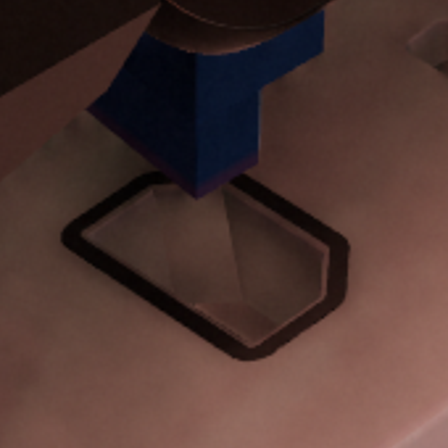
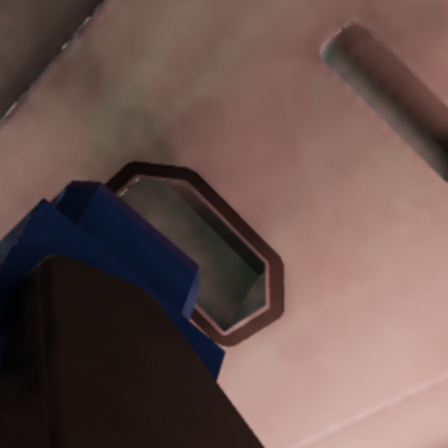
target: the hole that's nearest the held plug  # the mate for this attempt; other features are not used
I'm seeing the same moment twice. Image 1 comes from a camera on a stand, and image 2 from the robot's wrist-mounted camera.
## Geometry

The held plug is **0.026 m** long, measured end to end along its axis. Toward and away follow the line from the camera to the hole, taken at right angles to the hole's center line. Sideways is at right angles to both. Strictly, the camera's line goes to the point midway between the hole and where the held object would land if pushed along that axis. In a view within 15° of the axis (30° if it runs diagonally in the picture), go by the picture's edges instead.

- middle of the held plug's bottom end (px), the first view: (163, 115)
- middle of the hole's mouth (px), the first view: (220, 251)
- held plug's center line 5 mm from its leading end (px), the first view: (163, 65)
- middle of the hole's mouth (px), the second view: (192, 248)
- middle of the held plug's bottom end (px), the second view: (124, 245)
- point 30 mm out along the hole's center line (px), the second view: (59, 425)
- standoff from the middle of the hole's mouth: 9.1 mm
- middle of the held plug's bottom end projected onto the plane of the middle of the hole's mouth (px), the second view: (161, 202)
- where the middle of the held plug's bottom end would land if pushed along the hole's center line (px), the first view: (181, 208)
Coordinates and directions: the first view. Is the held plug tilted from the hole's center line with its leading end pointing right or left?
left
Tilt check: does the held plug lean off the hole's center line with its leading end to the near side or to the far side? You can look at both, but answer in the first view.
far side
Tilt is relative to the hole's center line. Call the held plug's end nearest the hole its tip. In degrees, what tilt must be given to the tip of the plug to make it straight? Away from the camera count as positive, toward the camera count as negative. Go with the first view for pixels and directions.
-4.9°
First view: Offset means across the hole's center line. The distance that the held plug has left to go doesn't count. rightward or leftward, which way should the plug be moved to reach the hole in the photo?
rightward
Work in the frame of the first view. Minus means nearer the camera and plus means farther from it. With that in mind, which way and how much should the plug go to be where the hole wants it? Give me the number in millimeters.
-5.6 mm
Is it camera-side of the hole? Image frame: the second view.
Yes.
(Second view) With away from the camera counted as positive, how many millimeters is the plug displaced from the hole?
-2.3 mm
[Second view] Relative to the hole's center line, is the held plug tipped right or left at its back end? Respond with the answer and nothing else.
right
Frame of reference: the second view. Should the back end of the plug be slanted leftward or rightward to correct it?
It should be slanted leftward.
